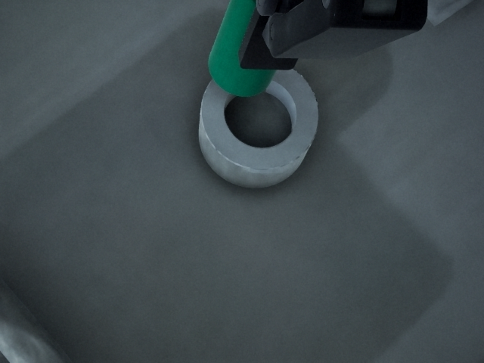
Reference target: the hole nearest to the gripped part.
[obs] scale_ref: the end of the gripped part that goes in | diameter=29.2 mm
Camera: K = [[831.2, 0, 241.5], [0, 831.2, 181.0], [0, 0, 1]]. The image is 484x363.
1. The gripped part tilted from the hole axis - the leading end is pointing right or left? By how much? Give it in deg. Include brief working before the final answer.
Leading end at (240, 67)
10 mm back along its center line: (245, 55)
If it were straight, that would be at (242, 58)
The difference has a component of 2.6 px right
At about 2.39 px/mm, that's 2.6 / 2.39 = 1.1 mm
Its back end leans asin(1.1 / 10) = 6° that way, so its leading end points left
=> Left, 6°
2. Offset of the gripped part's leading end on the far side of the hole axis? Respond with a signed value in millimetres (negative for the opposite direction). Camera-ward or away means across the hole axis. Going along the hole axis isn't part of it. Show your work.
Leading end at (240, 67), hole at (260, 112)
Gap along the axis ≈ 21.3 mm
Pushed straight in, it lands at (236, 86)
Its miss has a component of 19.8 px farther from the camera
Scale that way ≈ 2.07 px/mm
Offset = 19.8 / 2.07 = 9.6 mm
=> 9.6
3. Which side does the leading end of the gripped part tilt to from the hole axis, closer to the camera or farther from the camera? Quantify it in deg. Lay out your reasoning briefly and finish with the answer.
Leading end at (240, 67)
10 mm back along its center line: (245, 55)
If it were straight, that would be at (242, 58)
The difference has a component of 4.3 px farther from the camera
At about 2.21 px/mm, that's 4.3 / 2.21 = 1.9 mm
Its back end leans asin(1.9 / 10) = 11° that way, so its leading end points closer to the camera
=> Closer, 11°
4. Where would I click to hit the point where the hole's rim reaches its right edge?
(296, 121)
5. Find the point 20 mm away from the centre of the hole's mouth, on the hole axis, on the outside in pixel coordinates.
(265, 96)
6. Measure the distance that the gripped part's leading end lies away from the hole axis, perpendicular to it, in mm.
16.2 mm
